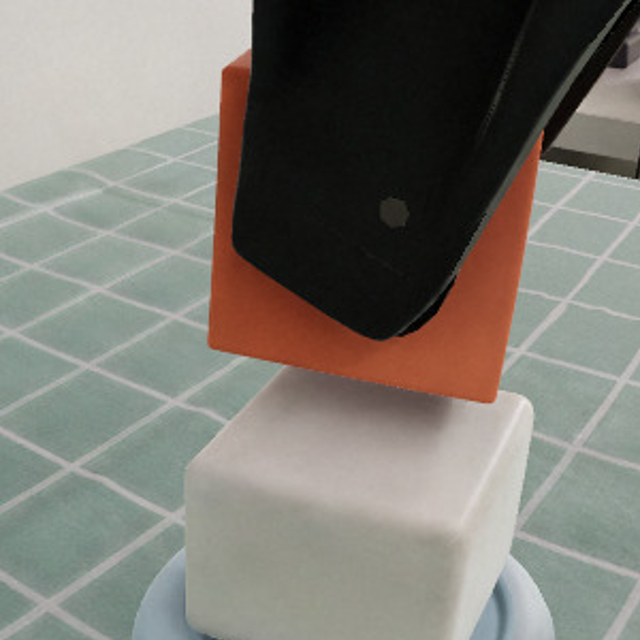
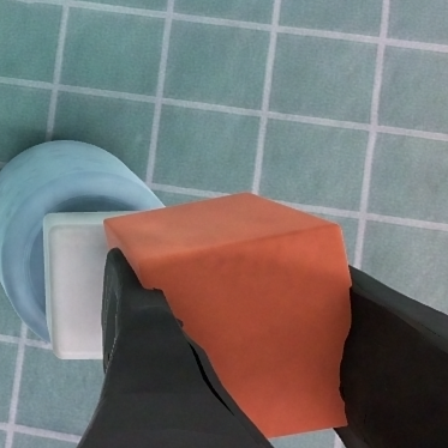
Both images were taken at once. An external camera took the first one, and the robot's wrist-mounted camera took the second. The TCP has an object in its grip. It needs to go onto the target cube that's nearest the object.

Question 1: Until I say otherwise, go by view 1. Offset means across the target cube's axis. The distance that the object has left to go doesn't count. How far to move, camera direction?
17 mm toward the camera.
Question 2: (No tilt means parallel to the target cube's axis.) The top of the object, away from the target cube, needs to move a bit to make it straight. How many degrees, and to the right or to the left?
4° to the left
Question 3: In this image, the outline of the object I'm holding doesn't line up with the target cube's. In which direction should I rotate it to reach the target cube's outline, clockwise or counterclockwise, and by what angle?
Clockwise, 10°.
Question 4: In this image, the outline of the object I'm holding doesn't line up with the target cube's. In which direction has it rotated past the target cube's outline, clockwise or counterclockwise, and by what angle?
Counterclockwise, 10°.
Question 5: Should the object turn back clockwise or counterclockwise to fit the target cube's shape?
clockwise
